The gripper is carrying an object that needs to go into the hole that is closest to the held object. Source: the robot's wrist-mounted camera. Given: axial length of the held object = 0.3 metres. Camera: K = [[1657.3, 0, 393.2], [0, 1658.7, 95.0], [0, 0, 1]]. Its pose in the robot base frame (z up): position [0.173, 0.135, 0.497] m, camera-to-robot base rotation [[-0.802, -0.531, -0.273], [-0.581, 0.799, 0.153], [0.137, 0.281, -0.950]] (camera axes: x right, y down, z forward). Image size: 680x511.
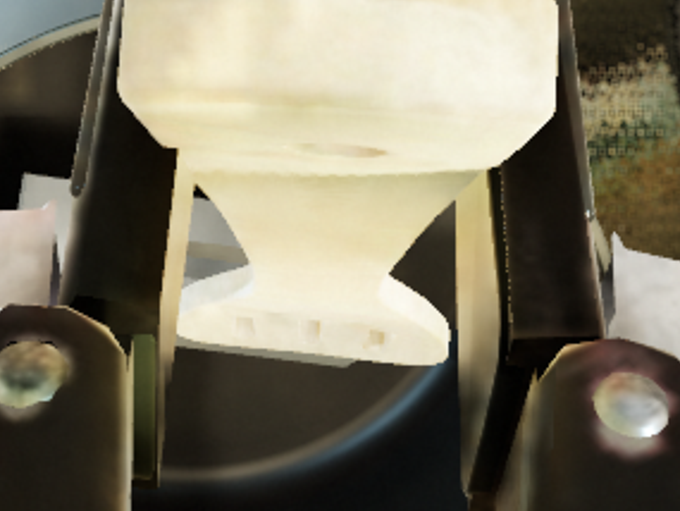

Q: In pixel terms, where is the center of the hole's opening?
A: (222, 263)
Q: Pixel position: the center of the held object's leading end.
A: (307, 341)
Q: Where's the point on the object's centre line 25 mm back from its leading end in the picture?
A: (308, 334)
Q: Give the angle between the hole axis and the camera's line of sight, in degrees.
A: 11
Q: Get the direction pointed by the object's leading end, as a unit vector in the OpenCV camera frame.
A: [-0.06, 0.21, 0.98]
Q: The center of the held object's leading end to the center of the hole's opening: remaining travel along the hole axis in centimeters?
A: Hard to tell when looking along the axis: roughly 0.00 to 3.40 cm. A side view would settle it.
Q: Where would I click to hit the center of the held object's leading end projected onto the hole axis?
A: (223, 261)
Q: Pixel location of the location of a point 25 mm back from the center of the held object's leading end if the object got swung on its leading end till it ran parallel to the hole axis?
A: (325, 328)
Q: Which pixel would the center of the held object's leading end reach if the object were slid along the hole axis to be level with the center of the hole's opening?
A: (305, 343)
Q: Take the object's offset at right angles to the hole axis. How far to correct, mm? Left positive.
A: 20.0 mm
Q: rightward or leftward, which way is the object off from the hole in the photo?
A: rightward
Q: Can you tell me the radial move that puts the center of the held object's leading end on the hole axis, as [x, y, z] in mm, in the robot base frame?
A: [25.4, -3.4, -8.6]
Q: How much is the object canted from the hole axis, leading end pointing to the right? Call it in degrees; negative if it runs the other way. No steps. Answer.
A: 9
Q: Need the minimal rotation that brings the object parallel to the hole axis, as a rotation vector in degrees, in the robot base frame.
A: [6, -5, -4]
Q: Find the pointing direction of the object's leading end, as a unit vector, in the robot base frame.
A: [-0.33, 0.35, -0.88]
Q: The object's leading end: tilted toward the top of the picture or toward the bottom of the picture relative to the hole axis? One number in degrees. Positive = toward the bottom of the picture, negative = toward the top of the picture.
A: -3
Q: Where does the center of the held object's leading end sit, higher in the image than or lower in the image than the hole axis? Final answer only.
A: Lower
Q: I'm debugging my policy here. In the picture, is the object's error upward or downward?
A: Downward
